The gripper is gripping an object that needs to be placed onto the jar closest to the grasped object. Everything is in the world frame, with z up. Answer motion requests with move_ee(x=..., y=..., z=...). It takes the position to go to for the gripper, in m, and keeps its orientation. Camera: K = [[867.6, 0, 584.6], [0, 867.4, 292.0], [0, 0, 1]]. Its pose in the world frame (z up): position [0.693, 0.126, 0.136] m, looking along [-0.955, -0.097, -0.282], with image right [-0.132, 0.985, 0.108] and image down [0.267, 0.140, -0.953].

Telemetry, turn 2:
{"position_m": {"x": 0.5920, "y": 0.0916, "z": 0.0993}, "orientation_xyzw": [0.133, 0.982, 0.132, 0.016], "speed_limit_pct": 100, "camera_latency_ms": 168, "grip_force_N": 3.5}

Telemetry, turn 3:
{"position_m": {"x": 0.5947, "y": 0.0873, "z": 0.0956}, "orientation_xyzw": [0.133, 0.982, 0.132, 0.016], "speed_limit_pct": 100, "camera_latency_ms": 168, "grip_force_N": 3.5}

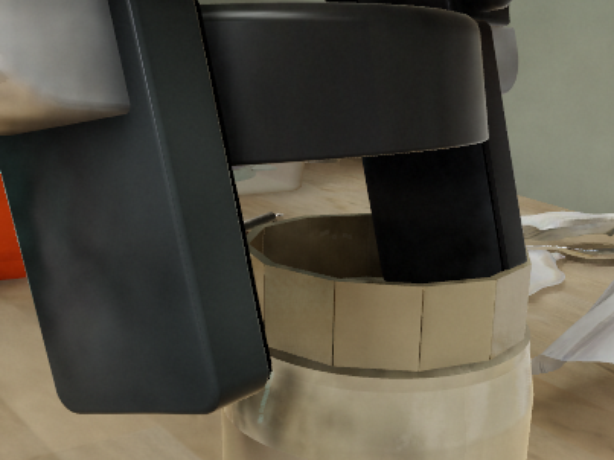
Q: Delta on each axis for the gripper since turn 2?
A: {"x": 0.0027, "y": -0.0043, "z": -0.0037}
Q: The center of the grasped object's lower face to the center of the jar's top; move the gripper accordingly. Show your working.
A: Now at {"x": 0.5947, "y": 0.0873, "z": 0.0956}
Move by {"x": -0.0230, "y": 0.0055, "z": -0.0156}
x: 0.5947 - 0.0230 = 0.5717
y: 0.0873 + 0.0055 = 0.0928
z: 0.0956 - 0.0156 = 0.0800
So: move_ee(x=0.5717, y=0.0928, z=0.0800)
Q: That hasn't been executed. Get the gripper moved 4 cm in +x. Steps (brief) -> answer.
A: Now at {"x": 0.5947, "y": 0.0873, "z": 0.0956}
Move by {"x": 0.0400, "y": 0.0000, "z": 0.0000}
x: 0.5947 + 0.0400 = 0.6347
y: 0.0873 + 0.0000 = 0.0873
z: 0.0956 + 0.0000 = 0.0956
So: move_ee(x=0.6347, y=0.0873, z=0.0956)
